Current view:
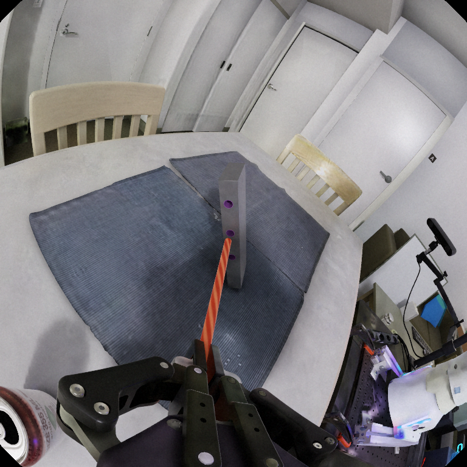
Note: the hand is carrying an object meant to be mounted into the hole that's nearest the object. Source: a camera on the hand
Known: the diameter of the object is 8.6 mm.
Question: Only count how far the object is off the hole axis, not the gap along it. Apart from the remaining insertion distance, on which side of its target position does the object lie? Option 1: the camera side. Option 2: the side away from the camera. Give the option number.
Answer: 2

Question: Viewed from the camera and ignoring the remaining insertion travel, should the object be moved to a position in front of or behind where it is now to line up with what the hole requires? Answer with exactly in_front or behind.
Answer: in_front

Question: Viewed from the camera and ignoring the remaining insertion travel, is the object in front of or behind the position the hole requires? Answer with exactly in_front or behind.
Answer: behind

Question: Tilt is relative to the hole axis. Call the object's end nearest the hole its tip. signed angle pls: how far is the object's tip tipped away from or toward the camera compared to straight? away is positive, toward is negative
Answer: +13°

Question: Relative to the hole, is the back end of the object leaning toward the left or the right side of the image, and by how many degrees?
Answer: Toward the right side, 3 degrees

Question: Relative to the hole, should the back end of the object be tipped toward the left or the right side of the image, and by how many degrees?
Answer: Toward the left side, 3 degrees
